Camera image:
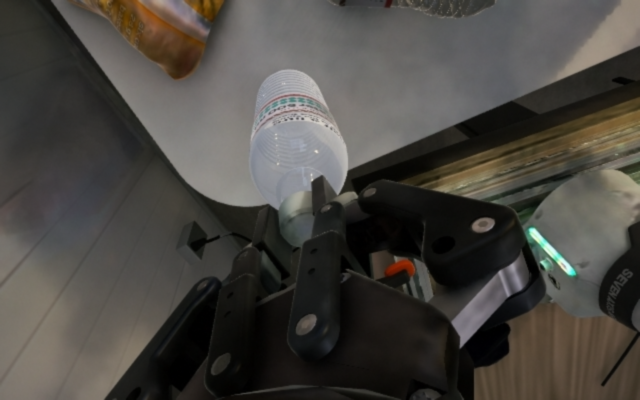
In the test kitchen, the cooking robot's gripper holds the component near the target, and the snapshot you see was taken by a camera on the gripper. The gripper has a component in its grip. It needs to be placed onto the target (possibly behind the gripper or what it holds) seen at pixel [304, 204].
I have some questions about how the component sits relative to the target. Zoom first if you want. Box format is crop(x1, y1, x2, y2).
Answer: crop(270, 160, 370, 260)
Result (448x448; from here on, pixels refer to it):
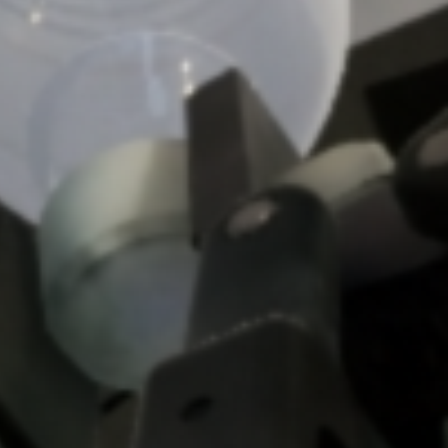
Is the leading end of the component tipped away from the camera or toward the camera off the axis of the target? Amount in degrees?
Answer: Toward, 8°
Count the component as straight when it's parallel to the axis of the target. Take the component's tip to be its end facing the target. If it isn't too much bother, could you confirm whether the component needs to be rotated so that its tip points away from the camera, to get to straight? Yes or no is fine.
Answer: Yes
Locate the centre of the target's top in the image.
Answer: [155, 201]
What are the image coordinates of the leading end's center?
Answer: [155, 230]
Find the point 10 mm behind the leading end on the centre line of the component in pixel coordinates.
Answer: [167, 290]
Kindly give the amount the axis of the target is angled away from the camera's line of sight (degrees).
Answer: 33°
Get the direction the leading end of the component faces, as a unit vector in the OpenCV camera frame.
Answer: [-0.16, -0.63, 0.76]
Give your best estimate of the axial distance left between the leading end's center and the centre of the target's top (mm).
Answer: 3.1 mm
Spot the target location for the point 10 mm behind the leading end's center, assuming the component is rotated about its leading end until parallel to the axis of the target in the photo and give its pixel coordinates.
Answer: [163, 280]
